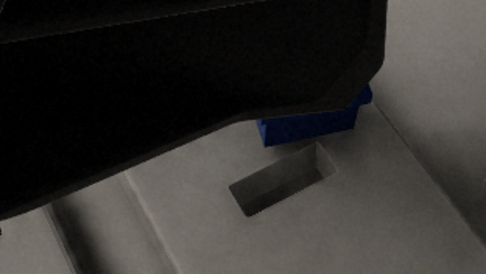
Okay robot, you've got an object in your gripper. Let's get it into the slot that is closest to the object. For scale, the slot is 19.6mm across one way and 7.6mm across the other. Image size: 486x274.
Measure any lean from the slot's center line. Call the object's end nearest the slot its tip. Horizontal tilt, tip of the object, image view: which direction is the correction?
Right

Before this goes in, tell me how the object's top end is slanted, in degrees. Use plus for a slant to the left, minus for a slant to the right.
-4°

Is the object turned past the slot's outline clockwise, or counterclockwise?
clockwise

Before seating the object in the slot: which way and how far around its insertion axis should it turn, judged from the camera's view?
counterclockwise 13°

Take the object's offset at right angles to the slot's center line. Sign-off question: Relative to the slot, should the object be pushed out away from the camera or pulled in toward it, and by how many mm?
In toward the camera, 11 mm

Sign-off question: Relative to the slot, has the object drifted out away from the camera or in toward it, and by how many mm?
Out away from the camera, 11 mm

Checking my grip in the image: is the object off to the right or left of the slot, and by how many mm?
Right, 4 mm

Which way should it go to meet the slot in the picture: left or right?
Left
